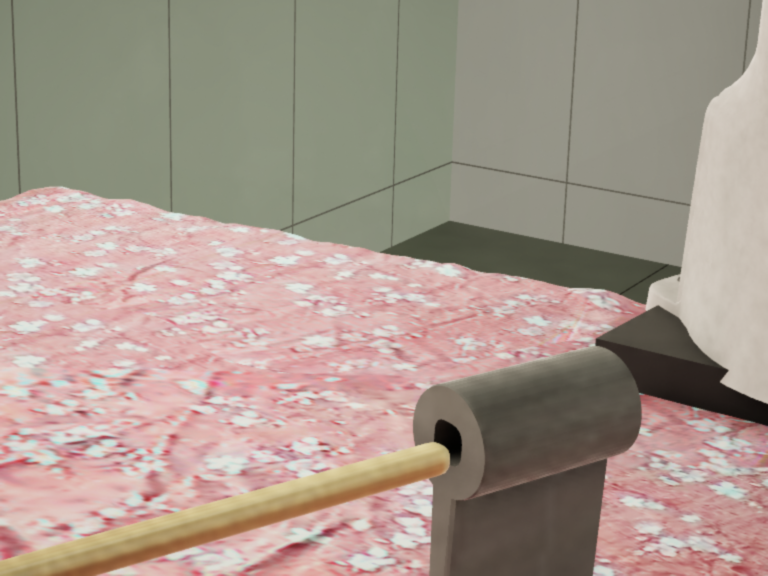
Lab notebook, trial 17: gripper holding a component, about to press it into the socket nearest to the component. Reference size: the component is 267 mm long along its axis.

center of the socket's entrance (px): (447, 442)
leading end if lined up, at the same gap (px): (418, 450)
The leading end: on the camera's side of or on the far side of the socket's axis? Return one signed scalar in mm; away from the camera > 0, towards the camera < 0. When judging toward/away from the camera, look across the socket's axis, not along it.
-9.6
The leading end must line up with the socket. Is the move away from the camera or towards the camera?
away
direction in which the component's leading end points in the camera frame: [0.81, -0.17, 0.56]
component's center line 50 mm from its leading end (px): (251, 510)
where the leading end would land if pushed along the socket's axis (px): (474, 447)
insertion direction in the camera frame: [0.81, -0.16, 0.56]
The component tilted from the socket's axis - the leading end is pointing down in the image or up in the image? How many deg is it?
0°
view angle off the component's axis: 55°
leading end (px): (445, 455)
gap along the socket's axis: 8.4 mm
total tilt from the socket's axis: 0°
